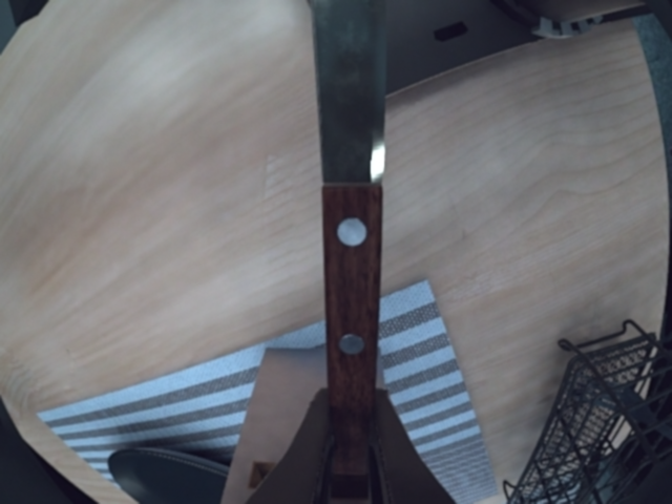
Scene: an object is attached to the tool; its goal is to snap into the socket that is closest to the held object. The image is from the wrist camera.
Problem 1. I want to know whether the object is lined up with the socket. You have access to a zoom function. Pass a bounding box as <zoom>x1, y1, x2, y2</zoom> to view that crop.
<zoom>260, 344, 420, 504</zoom>
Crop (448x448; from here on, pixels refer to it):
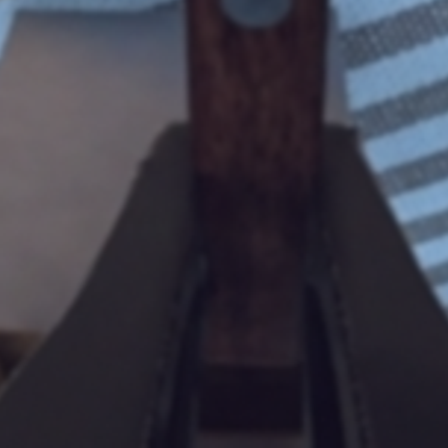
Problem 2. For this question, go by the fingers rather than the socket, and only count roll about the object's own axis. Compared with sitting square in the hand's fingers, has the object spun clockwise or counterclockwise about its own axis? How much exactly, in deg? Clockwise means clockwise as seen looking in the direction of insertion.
2° clockwise
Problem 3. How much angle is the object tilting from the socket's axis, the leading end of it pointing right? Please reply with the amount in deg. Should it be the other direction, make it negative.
-1
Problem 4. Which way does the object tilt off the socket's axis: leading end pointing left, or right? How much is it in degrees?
1° left
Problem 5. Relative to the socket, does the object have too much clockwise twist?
Yes.
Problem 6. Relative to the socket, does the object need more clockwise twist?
No.
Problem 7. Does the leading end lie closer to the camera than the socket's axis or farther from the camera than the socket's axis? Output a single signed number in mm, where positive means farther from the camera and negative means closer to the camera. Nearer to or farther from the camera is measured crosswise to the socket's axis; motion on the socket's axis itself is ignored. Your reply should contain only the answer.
3
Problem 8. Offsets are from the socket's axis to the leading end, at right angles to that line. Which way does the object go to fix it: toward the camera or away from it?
Toward the camera, 3 mm.
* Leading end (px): (252, 335)
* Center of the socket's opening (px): (254, 378)
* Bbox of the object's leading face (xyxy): [197, 302, 307, 369]
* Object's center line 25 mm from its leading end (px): (255, 227)
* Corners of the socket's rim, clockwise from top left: (181, 327), (326, 325), (333, 429), (175, 431)
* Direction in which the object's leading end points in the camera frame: [0.02, 0.92, 0.40]
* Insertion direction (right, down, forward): [0.04, 0.92, 0.40]
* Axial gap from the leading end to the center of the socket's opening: 7 mm
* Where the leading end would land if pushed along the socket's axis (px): (253, 361)
